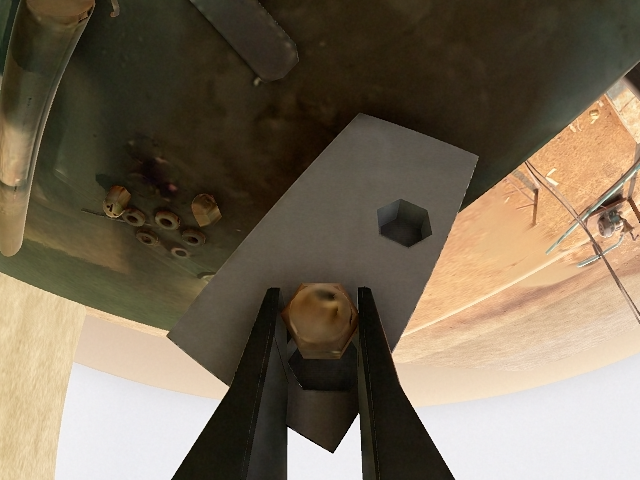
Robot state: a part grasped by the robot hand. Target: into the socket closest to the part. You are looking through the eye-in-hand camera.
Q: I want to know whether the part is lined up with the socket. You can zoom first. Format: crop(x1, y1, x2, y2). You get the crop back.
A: crop(220, 210, 420, 410)
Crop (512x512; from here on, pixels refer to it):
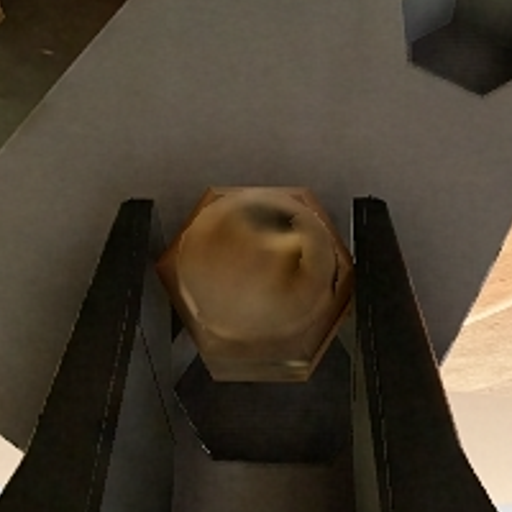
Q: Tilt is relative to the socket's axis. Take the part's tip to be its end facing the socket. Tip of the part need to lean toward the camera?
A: Yes
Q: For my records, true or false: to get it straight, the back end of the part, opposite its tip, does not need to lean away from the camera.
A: False
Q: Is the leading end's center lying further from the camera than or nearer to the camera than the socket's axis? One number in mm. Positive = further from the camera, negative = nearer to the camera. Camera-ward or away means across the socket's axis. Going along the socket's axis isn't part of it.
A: 5.3
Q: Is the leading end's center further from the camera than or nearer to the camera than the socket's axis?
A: further
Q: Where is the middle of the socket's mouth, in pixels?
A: x=270, y=368
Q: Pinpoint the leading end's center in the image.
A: x=262, y=307
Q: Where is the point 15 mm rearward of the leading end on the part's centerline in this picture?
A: x=256, y=269
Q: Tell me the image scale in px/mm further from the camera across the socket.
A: 8.4
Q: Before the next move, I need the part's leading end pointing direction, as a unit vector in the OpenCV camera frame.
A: [0.04, 0.49, 0.87]
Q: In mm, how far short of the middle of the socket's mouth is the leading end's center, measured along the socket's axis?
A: Can't tell exactly from nearly end-on: roughly 1 to 12 mm. A look from the side would settle it.
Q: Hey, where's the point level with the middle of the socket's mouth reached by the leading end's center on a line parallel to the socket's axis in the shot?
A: x=264, y=325
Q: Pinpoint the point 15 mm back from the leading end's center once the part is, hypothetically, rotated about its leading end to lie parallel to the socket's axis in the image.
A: x=256, y=255
